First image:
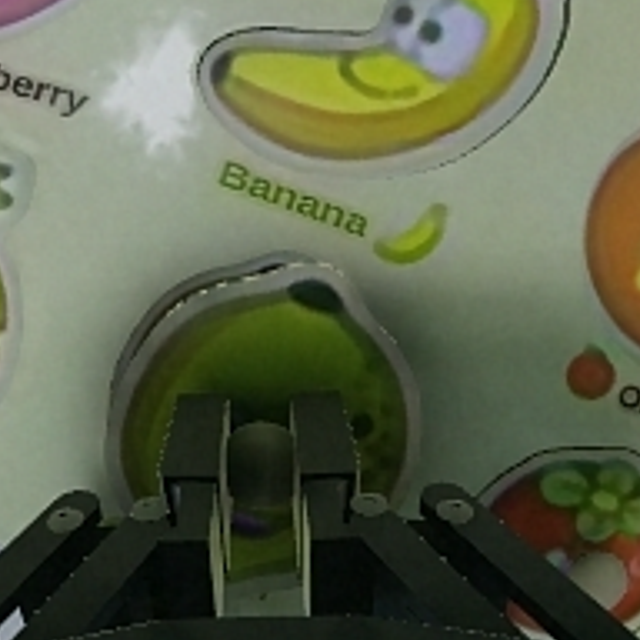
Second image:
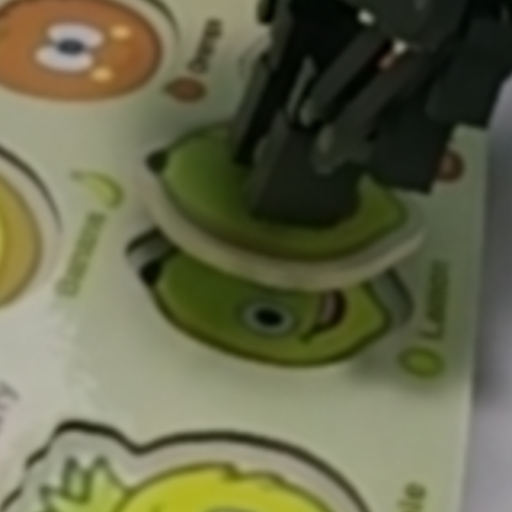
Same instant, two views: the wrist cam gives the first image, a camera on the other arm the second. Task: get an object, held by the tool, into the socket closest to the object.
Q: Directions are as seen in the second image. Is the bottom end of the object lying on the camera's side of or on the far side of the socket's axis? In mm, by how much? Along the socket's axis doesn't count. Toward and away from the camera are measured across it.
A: 2.6 mm to the far side

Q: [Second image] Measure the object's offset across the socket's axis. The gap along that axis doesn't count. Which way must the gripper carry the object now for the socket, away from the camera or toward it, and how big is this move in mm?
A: Toward the camera, 2.6 mm.

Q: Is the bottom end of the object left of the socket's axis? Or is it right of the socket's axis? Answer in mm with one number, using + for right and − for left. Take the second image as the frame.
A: -1.5
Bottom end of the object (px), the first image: (263, 439)
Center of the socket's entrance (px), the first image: (247, 412)
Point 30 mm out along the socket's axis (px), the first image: (242, 474)
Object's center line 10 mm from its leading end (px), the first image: (263, 462)
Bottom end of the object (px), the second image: (277, 203)
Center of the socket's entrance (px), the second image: (271, 276)
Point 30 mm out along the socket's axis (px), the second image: (294, 156)
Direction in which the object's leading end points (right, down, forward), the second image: [0.00, 0.76, 0.65]
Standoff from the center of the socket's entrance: 16.3 mm
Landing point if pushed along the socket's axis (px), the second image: (265, 266)
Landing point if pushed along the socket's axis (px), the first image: (263, 409)
